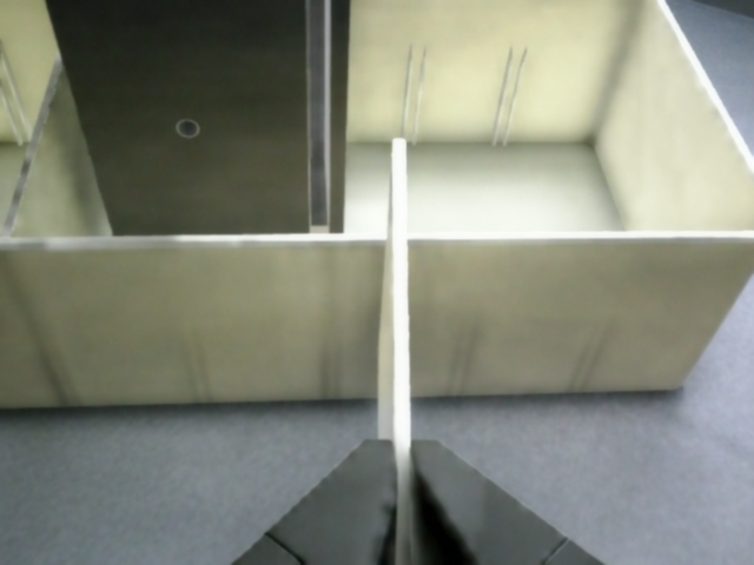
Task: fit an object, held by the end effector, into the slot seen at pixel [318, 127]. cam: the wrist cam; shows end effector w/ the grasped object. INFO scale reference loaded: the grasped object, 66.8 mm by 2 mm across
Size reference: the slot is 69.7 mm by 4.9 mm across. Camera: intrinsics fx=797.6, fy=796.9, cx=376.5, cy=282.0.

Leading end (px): (389, 259)
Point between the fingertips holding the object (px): (393, 477)
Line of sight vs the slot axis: 39°
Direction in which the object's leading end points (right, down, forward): [0.01, -0.81, 0.58]
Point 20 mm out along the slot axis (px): (321, 182)
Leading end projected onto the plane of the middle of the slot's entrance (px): (372, 103)
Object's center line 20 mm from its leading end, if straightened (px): (398, 339)
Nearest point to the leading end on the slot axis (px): (325, 284)
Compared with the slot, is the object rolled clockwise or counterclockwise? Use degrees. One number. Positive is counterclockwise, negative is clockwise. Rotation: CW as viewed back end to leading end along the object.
1
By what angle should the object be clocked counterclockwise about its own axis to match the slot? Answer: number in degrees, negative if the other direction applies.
-1
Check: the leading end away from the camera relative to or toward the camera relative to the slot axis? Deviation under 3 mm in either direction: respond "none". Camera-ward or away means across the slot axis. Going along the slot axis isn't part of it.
Toward
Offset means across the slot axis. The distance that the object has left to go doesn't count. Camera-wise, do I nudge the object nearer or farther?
farther
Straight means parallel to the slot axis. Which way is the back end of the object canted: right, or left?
It's canted left.
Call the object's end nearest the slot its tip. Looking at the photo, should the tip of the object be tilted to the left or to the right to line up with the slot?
To the left.
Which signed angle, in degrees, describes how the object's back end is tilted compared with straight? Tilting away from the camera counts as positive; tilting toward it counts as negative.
+5°
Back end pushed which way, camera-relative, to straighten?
Toward the camera.
